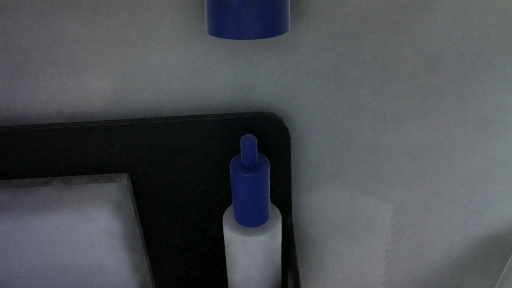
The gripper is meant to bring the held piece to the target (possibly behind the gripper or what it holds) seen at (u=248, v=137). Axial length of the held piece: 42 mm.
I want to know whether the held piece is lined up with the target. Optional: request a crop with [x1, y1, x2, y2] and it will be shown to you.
[120, 0, 320, 200]
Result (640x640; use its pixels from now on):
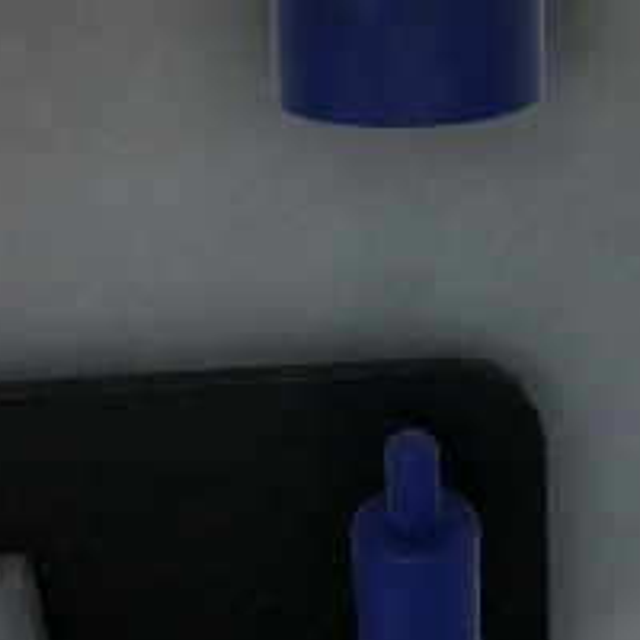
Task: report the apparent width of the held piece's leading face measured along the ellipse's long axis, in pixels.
268 px
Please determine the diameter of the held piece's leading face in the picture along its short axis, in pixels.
67 px
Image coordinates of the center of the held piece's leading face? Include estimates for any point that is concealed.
(410, 91)
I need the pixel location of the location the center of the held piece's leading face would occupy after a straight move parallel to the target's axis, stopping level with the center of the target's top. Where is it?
(430, 455)
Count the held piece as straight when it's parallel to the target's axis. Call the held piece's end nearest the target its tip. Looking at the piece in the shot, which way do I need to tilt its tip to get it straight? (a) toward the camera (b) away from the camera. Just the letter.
b
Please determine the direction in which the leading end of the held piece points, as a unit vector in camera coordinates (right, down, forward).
[0.03, 0.89, 0.46]
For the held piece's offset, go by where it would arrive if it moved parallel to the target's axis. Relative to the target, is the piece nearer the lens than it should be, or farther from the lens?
Nearer
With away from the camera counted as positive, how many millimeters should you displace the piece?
2.4 mm
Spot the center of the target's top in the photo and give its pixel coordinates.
(411, 440)
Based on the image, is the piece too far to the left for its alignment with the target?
No
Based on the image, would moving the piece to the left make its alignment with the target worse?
No
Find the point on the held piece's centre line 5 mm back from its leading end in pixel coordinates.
(408, 20)
